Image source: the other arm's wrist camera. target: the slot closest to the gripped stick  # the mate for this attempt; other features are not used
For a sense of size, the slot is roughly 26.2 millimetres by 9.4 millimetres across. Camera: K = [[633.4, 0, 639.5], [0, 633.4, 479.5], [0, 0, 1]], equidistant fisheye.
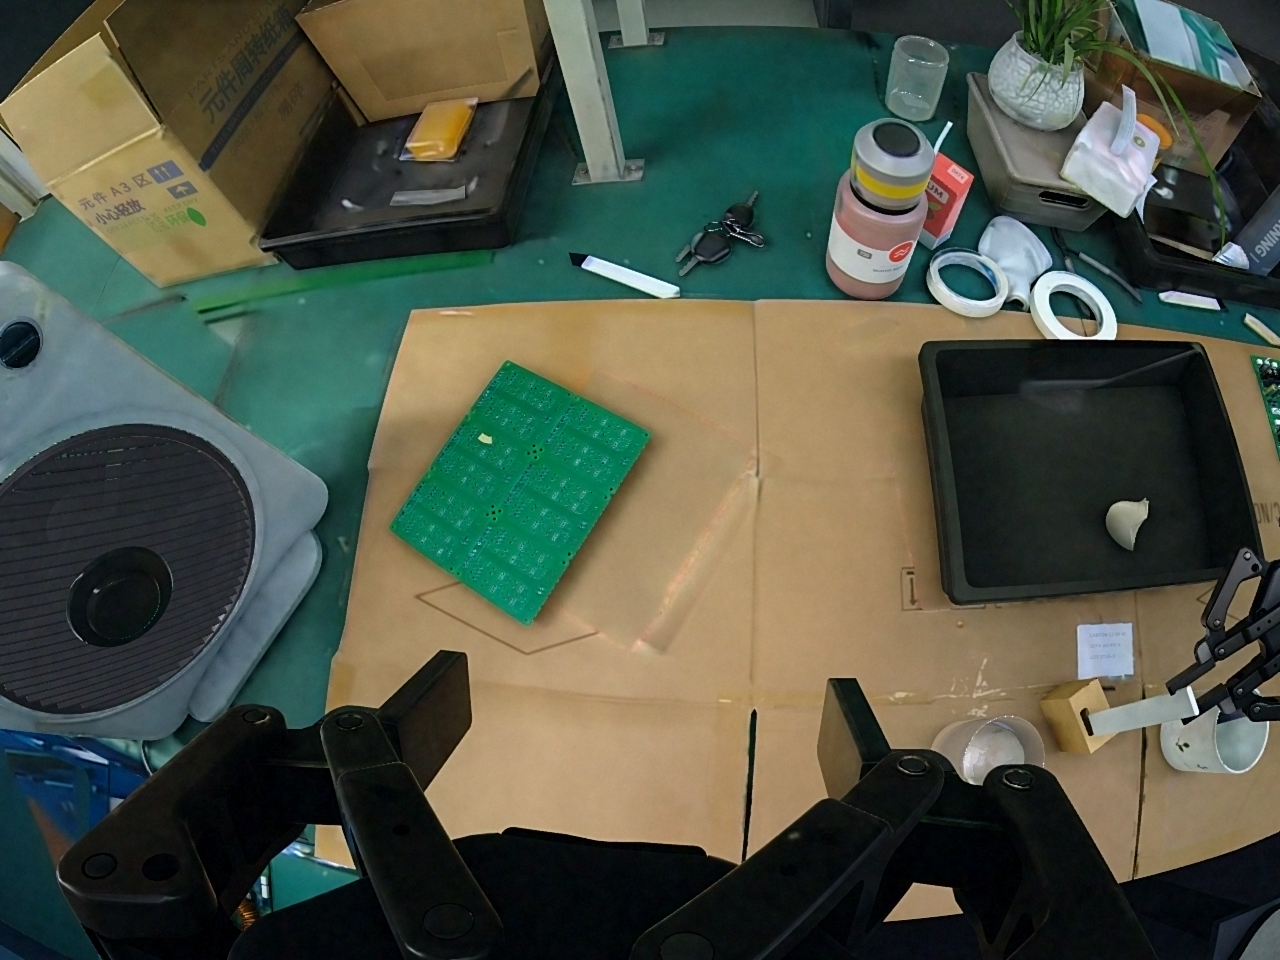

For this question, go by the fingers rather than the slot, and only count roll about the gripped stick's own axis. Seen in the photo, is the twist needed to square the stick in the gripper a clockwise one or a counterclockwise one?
It's a counterclockwise twist.

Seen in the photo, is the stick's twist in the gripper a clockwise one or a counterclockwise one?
It's a clockwise twist.

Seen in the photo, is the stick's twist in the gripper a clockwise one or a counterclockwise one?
It's a clockwise twist.

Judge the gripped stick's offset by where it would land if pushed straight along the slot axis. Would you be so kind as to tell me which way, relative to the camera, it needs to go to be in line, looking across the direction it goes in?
Toward the camera

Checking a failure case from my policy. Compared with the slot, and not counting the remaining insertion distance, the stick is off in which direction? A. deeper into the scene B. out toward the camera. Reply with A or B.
A

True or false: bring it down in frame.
False

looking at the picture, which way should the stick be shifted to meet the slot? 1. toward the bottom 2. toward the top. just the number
2

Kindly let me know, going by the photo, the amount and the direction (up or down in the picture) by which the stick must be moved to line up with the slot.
Up, 3 mm

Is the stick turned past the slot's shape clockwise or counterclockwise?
clockwise

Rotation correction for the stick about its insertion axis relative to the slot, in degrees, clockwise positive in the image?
-10.7

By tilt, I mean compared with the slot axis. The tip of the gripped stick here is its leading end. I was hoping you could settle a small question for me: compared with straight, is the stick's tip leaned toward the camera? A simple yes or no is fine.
No

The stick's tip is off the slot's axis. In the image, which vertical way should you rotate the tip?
Up
